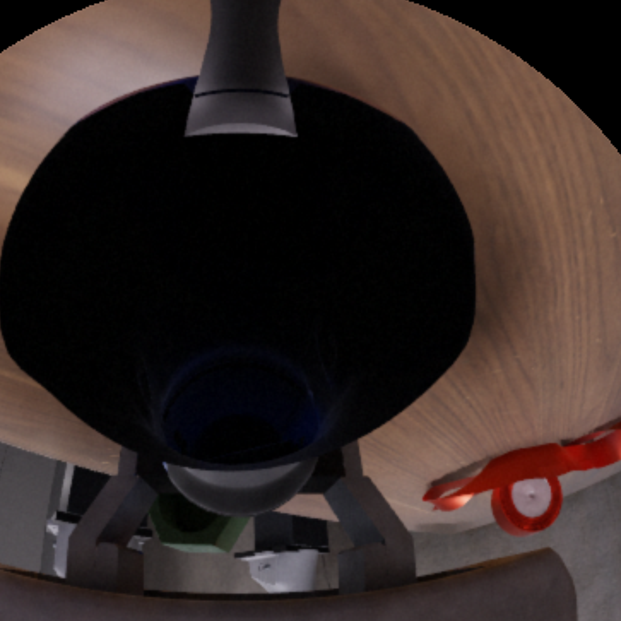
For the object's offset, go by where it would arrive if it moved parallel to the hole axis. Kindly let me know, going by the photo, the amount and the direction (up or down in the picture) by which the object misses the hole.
Down, 3.7 mm

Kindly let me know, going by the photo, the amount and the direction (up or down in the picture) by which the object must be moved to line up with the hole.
Up, 3.7 mm

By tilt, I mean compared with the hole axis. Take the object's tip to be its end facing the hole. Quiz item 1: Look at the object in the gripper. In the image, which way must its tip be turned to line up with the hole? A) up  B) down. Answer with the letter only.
B

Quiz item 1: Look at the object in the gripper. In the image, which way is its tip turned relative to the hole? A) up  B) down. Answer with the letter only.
A

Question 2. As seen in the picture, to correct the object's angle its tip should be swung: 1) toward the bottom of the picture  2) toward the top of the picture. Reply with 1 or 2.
1

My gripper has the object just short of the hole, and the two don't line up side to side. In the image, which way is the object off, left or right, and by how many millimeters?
Right, 37.7 mm

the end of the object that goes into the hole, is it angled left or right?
left
